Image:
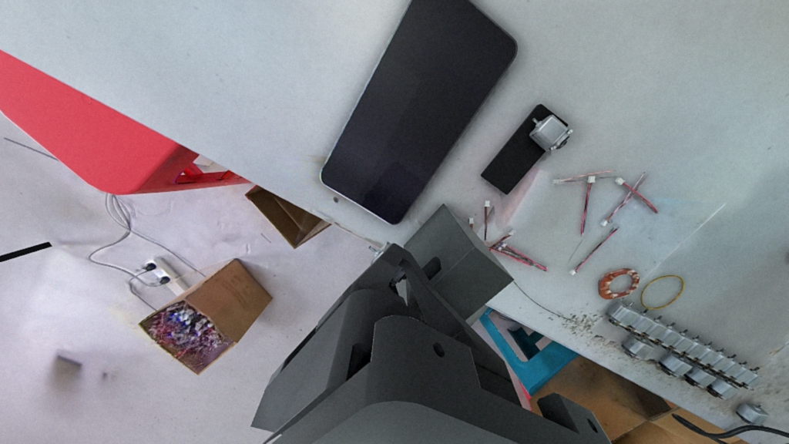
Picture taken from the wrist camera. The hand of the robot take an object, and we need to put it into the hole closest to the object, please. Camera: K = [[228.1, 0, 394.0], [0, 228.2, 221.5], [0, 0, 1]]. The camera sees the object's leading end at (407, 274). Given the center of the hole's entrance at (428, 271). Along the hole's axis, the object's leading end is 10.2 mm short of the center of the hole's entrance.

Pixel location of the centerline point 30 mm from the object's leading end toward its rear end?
(369, 247)
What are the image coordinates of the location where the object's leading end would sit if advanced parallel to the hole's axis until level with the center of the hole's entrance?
(419, 283)
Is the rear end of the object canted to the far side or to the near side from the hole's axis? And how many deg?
Far side, 5.5°
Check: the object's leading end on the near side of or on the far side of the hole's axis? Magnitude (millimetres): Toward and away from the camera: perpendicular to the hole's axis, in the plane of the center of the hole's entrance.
0 mm
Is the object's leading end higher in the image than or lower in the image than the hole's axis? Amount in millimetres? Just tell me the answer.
Lower, 9 mm
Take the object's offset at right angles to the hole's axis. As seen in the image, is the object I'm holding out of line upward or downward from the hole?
downward
